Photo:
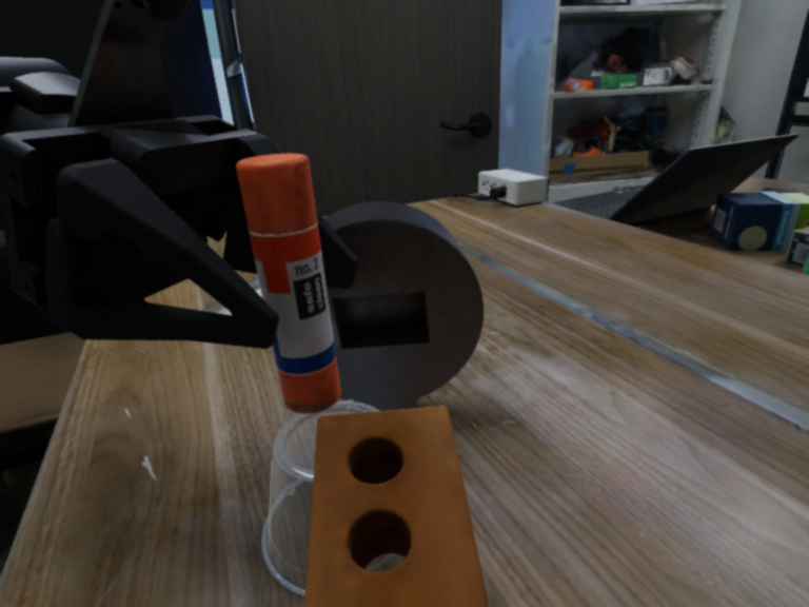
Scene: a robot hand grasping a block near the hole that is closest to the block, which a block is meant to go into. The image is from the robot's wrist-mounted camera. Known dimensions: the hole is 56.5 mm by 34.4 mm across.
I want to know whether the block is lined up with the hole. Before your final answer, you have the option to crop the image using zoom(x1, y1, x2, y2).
zoom(170, 157, 620, 607)
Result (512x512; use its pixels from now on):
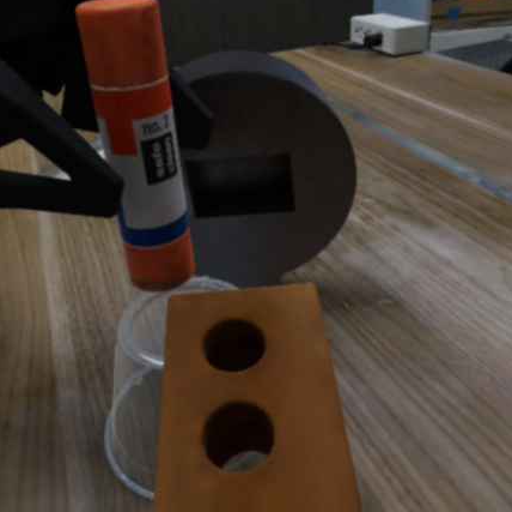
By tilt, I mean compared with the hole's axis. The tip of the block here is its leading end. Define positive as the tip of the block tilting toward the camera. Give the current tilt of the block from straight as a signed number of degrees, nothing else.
14
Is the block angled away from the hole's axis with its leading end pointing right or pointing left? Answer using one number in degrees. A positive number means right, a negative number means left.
0
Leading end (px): (247, 314)
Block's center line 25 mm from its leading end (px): (251, 379)
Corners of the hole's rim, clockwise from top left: (184, 160), (293, 152), (295, 211), (191, 218)
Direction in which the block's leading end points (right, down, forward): [-0.08, -0.61, 0.79]
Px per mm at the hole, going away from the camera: 1.7
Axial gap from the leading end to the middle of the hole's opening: 103 mm
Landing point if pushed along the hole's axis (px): (240, 185)
